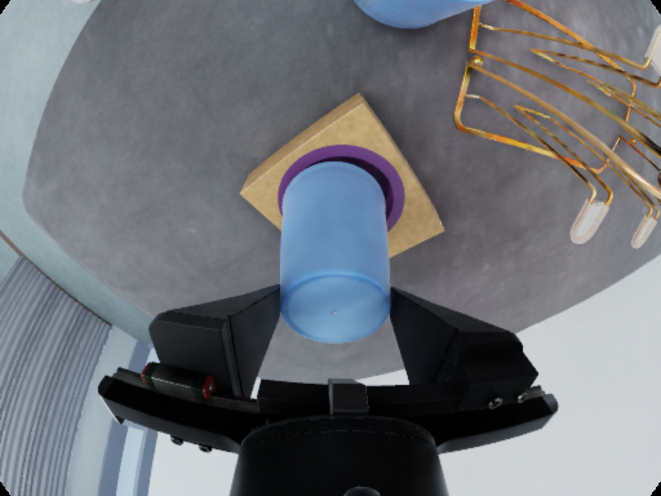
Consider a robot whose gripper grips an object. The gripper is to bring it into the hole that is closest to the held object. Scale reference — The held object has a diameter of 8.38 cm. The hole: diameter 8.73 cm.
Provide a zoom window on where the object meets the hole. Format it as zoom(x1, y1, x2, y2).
zoom(170, 140, 480, 450)
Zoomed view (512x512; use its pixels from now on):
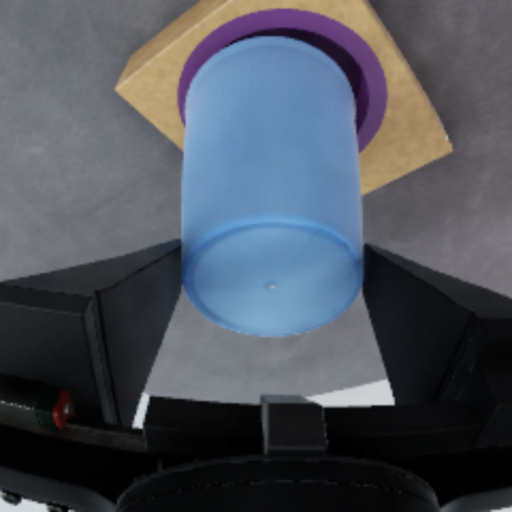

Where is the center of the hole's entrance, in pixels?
[282, 106]

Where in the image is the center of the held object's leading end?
[270, 116]

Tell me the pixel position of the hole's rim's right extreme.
[368, 106]

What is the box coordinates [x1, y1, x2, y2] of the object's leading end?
[185, 35, 354, 184]

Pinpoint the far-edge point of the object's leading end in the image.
[271, 184]

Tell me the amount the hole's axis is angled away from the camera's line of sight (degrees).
35

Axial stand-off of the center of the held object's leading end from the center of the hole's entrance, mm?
7.9 mm

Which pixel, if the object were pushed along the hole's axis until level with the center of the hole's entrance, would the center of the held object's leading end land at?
[270, 107]

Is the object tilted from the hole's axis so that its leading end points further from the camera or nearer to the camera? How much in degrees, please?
8 degrees further
